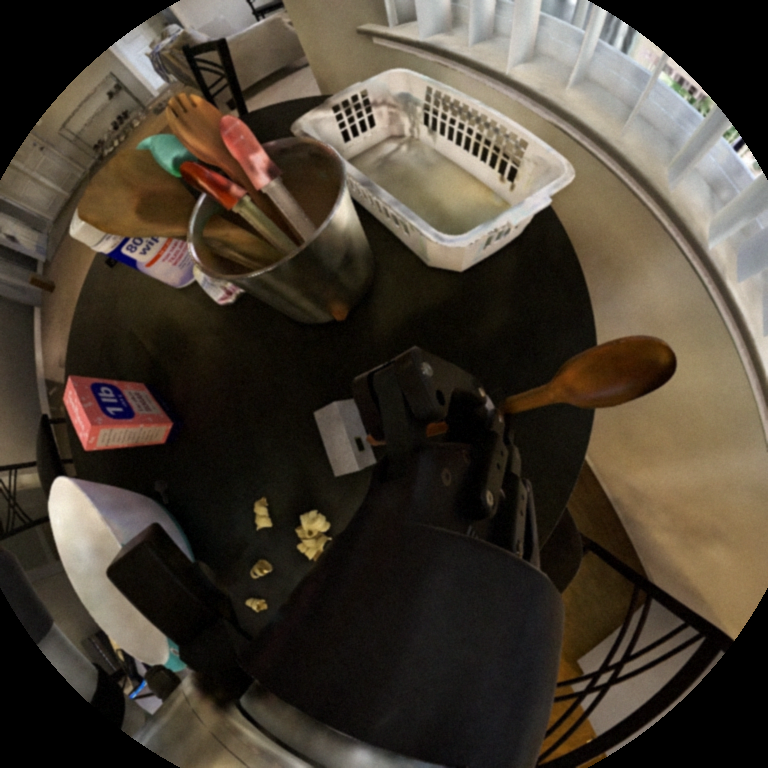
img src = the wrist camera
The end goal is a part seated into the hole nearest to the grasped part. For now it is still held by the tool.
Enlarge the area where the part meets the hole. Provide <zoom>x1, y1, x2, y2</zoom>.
<zoom>310, 410, 410, 510</zoom>
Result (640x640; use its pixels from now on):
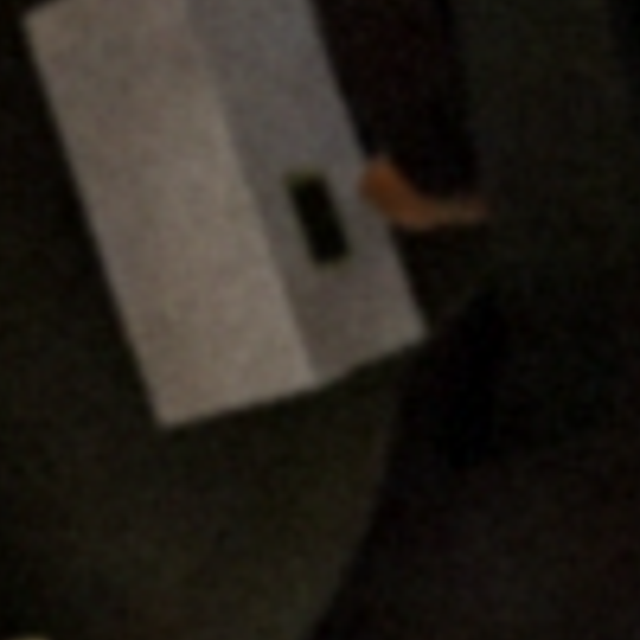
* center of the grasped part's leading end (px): [380, 193]
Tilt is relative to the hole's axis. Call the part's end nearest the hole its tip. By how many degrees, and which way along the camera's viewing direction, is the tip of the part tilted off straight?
11° away from the camera
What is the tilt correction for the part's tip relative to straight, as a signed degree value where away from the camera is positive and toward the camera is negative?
-11°
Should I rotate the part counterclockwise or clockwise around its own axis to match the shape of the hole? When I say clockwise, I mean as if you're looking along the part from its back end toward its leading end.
clockwise
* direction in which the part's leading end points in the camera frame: [-0.66, 0.28, 0.70]
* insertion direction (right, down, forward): [-0.75, 0.37, 0.54]
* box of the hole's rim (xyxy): [289, 174, 348, 262]
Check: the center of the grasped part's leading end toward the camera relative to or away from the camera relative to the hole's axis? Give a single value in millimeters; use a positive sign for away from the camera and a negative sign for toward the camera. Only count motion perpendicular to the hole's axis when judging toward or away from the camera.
0
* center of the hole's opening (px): [318, 218]
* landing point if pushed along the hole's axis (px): [318, 215]
